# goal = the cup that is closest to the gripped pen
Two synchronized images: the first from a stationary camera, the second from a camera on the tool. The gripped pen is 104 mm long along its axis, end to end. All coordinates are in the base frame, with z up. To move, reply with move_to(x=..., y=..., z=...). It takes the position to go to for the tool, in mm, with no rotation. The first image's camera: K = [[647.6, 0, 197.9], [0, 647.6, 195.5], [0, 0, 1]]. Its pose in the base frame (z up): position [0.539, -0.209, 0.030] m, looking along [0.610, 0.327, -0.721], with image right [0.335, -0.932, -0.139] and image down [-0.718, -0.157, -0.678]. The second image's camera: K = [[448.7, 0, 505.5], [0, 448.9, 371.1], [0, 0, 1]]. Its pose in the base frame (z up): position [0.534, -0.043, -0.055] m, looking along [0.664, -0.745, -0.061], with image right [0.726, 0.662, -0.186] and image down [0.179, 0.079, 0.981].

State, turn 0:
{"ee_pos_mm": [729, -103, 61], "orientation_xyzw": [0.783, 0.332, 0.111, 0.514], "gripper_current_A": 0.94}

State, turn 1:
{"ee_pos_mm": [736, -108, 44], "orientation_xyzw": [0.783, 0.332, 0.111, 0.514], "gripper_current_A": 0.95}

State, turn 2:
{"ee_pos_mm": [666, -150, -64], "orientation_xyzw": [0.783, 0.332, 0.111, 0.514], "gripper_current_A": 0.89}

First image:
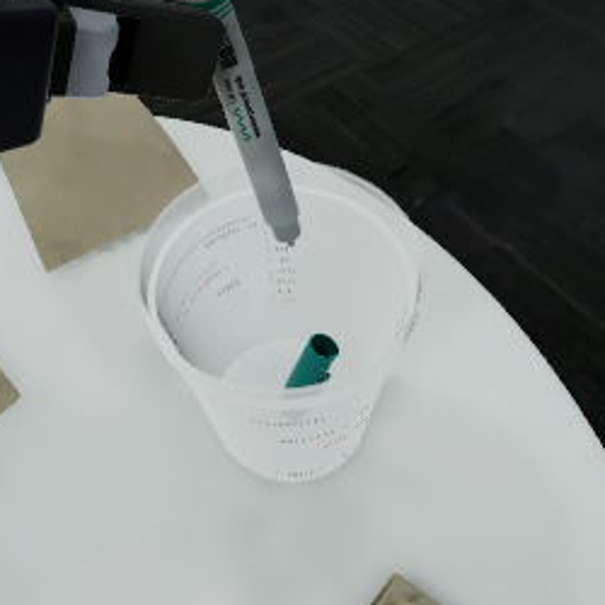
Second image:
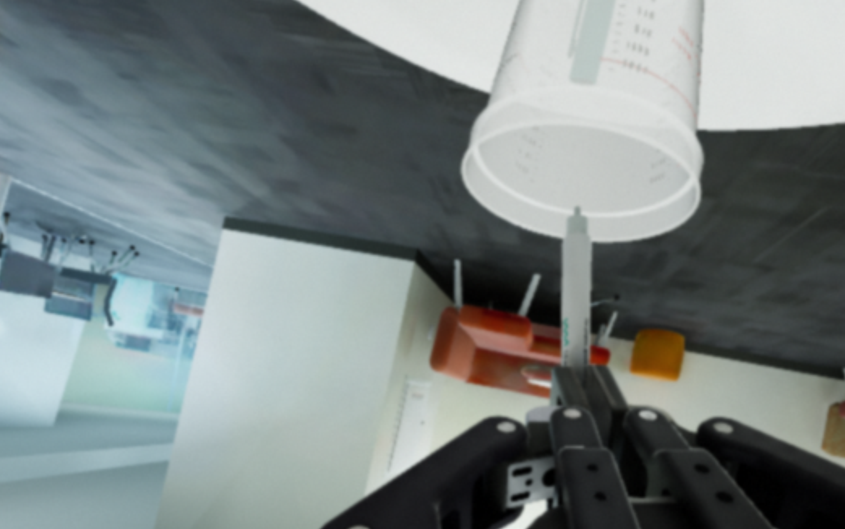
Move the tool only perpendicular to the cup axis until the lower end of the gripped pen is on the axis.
move_to(x=660, y=-146, z=-64)

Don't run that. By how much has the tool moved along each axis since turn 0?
[-63, -47, -125]

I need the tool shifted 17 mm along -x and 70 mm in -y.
move_to(x=649, y=-220, z=-64)
